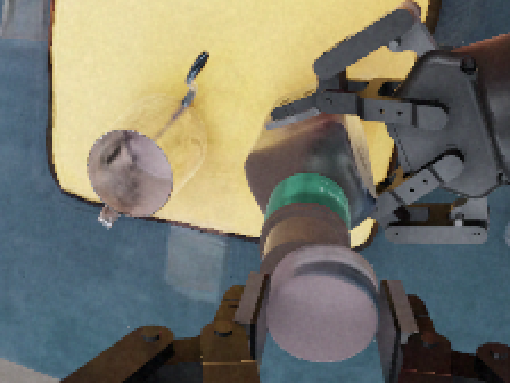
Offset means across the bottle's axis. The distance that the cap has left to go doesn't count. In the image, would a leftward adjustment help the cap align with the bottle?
Yes
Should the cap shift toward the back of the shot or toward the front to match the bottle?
Toward the front
